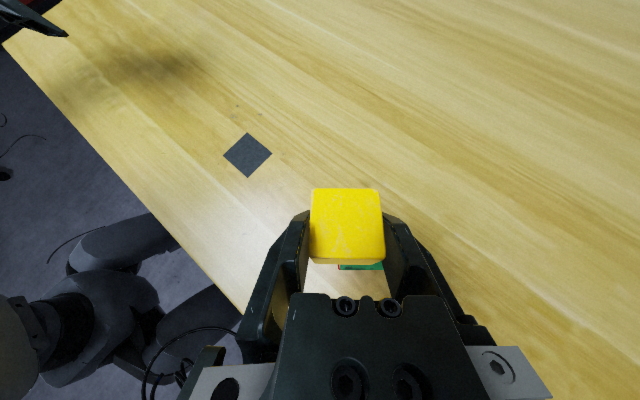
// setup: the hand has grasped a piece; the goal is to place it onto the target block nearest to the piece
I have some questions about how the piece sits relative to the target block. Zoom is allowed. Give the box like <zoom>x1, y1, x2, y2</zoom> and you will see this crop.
<zoom>260, 150, 430, 320</zoom>
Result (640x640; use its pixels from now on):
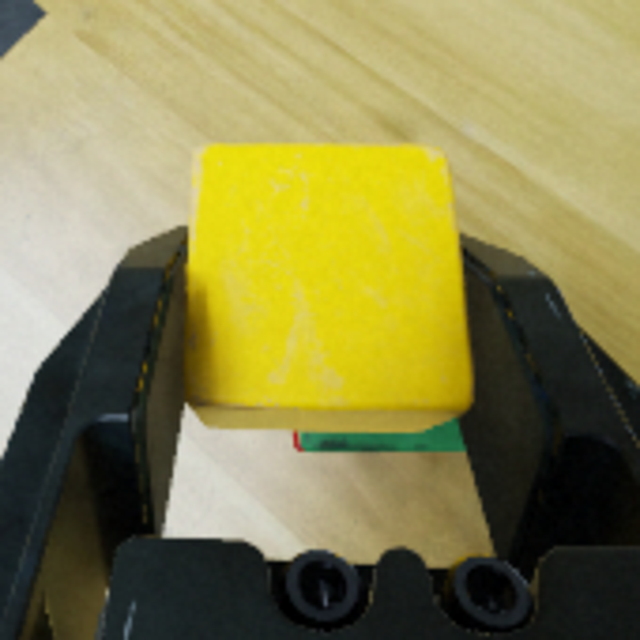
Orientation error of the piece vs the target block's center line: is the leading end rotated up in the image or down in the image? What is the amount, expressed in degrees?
Down, 8 degrees
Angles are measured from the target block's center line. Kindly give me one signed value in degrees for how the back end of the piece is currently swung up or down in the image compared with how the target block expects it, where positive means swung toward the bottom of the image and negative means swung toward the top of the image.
-8°
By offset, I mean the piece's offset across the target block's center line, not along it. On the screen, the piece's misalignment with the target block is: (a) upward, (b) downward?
(a) upward
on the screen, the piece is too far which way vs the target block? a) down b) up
b
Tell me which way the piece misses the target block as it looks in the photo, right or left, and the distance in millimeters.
Left, 18 millimeters
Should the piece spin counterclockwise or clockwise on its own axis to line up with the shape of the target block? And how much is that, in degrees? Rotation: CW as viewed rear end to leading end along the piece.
Counterclockwise, 1 degree
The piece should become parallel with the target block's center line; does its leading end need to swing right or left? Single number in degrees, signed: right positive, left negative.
2
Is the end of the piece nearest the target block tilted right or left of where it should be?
left
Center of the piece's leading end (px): (307, 324)
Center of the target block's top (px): (391, 353)
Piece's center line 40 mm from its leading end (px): (324, 265)
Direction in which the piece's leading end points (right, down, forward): [0.04, 0.39, 0.92]
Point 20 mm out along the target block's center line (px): (406, 348)
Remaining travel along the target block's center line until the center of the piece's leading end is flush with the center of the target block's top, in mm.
Can't tell exactly from nearly end-on: about 9 to 26 mm. A side view would help.
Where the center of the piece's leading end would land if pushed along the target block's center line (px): (305, 330)
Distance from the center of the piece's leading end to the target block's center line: 19 mm
